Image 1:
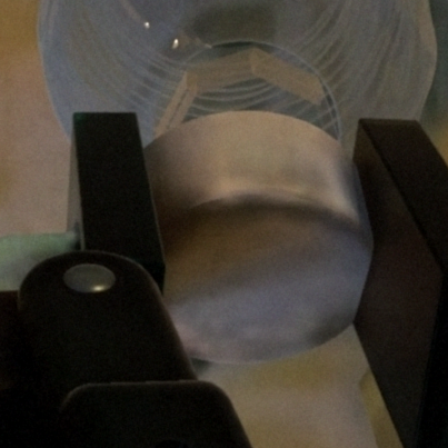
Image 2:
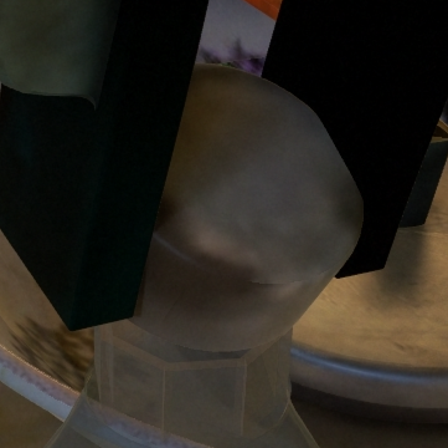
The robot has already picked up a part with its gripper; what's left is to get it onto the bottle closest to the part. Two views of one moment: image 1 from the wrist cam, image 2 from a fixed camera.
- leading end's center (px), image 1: (236, 197)
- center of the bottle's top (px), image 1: (249, 156)
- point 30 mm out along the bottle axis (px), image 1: (260, 235)
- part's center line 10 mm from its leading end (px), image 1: (245, 259)
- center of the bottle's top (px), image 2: (191, 309)
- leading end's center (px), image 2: (190, 243)
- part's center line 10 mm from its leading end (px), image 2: (224, 188)
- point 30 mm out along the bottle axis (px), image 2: (200, 68)
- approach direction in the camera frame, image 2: [-0.03, 0.81, 0.58]
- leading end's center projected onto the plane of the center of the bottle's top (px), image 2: (187, 323)
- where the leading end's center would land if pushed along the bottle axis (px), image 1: (233, 171)

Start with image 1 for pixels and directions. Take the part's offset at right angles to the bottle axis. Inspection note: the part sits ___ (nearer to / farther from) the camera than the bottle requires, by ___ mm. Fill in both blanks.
Farther from, 1.7 mm

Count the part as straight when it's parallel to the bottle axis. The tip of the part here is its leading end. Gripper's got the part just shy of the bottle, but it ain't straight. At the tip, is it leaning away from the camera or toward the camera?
Toward

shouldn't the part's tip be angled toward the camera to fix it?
no

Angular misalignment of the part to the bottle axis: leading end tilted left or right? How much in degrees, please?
left, 1°

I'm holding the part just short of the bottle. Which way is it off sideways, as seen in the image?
Left.

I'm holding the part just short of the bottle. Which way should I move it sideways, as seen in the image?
Right.
